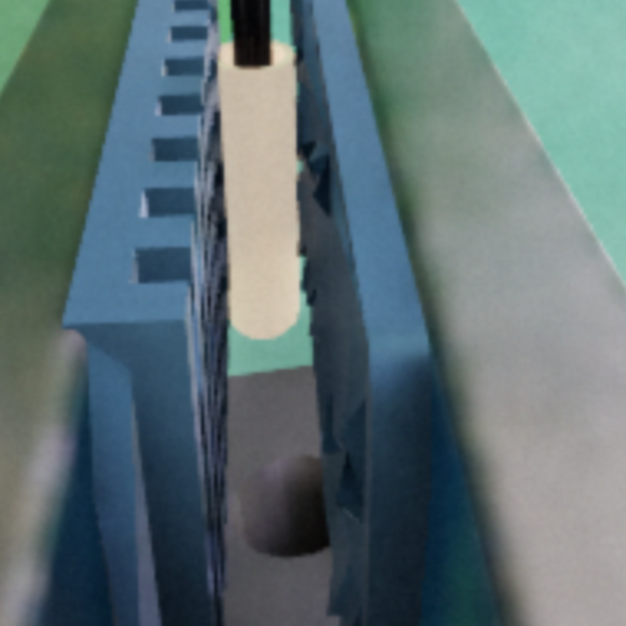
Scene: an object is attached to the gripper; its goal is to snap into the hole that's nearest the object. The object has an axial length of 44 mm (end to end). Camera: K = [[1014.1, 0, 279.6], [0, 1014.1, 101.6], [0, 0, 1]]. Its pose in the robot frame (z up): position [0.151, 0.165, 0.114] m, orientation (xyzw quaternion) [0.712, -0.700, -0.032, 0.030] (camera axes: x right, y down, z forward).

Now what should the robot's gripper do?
Tilt the object's back end 6° to the left and 5° further from the camera, pivoting on its leading end. Then push it straight in.
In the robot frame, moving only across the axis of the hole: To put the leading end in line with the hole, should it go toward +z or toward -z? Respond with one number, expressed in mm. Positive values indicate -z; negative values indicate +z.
0.9
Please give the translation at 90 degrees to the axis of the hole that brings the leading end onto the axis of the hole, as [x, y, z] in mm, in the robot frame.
[0.3, 0.0, -0.9]
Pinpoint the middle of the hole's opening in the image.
[295, 503]
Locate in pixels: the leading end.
[263, 324]
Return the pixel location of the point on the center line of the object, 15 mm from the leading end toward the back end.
[256, 156]
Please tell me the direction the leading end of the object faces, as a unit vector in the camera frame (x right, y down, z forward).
[0.03, 0.90, 0.44]
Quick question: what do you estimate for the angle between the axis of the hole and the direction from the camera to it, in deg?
47
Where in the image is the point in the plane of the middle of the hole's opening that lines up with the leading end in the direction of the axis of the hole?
[296, 511]
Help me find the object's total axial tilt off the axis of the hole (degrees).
8
